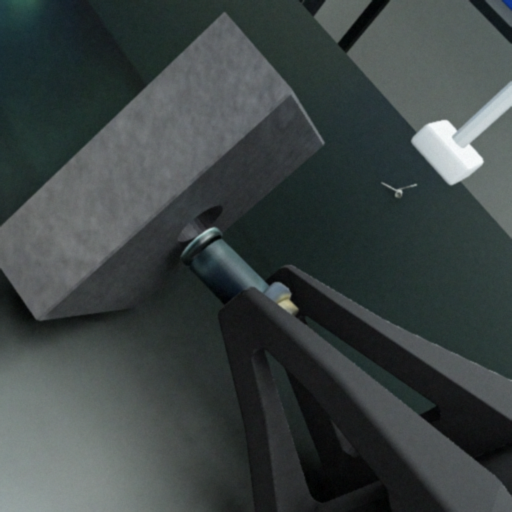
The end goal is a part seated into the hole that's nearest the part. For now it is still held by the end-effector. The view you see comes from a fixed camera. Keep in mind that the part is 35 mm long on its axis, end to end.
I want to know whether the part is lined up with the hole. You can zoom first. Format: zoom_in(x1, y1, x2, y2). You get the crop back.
zoom_in(130, 140, 290, 300)
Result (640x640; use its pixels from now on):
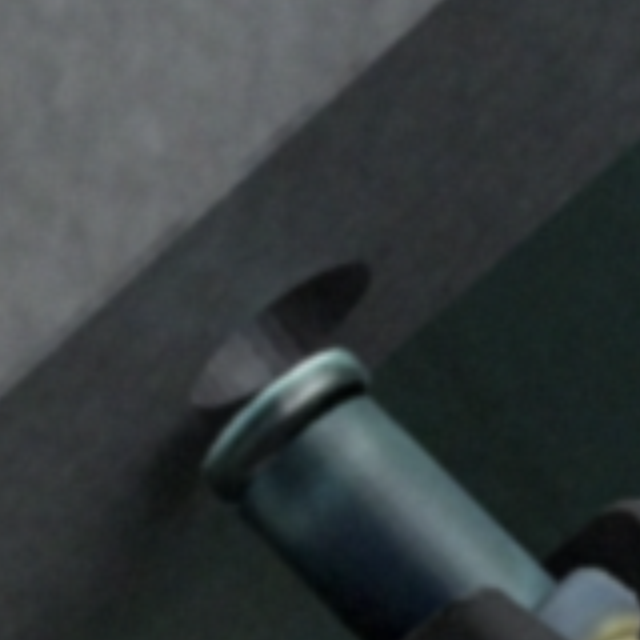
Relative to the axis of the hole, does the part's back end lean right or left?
right
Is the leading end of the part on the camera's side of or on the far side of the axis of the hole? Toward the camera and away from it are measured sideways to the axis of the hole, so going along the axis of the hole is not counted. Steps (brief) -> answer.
Leading end at (274, 415), hole at (283, 336)
Gap along the axis ≈ 3.5 mm
Pushed straight in, it lands at (245, 378)
Its miss has a component of 10.7 px away from the camera
Scale that way ≈ 3.8 px/mm
Offset = 10.7 / 3.8 = 2.8 mm
=> far side
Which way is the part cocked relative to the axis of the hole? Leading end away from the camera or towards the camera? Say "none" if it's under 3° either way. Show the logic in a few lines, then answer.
Leading end at (274, 415)
10 mm back along its center line: (364, 513)
If it were straight, that would be at (356, 521)
The difference has a component of 0.2 px towards the camera
At about 2.73 px/mm, that's 0.2 / 2.73 = 0.1 mm
Its back end leans asin(0.1 / 10) = 1° that way, so its leading end points away from the camera
=> none
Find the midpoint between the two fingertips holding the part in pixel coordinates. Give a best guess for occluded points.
(495, 587)
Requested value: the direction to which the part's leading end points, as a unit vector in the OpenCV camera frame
[-0.67, -0.72, 0.18]
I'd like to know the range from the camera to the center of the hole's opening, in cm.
16.7 cm
